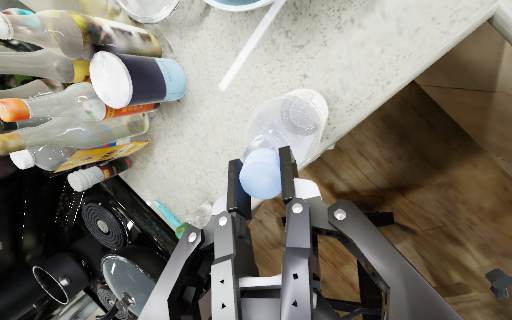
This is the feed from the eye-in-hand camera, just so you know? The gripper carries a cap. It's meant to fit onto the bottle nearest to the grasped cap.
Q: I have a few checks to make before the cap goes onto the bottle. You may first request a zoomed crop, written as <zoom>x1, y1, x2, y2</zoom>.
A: <zoom>240, 110, 340, 210</zoom>
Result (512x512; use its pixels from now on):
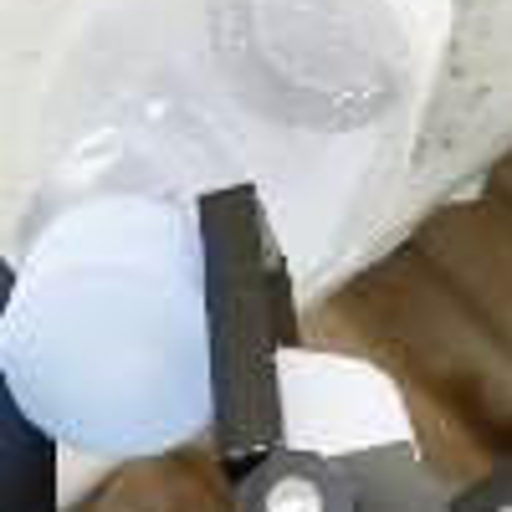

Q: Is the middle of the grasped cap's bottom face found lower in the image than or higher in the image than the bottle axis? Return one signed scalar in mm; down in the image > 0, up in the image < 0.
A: 2.0

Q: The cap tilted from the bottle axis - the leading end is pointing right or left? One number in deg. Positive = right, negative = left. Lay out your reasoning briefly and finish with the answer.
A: Leading end at [129, 296]
10 mm back along its center line: [120, 330]
If it were straight, that would be at [105, 325]
The difference has a component of 14.7 px right
At about 7.32 px/mm, that's 14.7 / 7.32 = 2.0 mm
Its back end leans asin(2.0 / 10) = 12° that way, so its leading end points left
Final answer: -12

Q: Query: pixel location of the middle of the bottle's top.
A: [87, 255]

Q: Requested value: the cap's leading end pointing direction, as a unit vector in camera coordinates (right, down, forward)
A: [0.16, -0.42, 0.90]

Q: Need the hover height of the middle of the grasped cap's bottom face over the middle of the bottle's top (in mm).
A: 7.6

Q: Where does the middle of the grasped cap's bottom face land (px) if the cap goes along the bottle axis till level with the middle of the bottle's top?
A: [145, 276]
